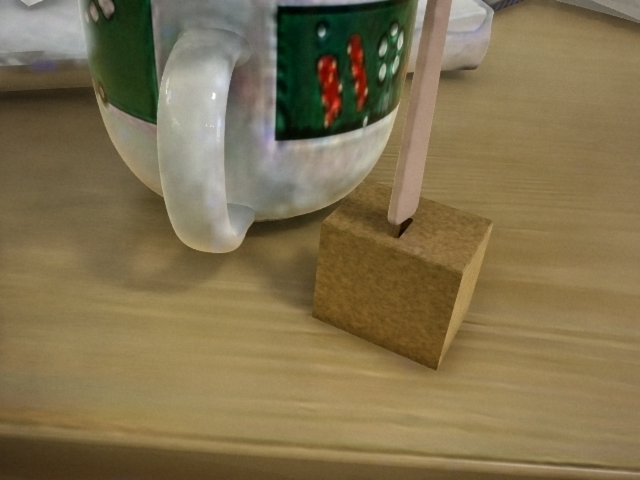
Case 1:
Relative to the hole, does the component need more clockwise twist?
No.

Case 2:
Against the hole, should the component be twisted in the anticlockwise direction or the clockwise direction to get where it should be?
anticlockwise
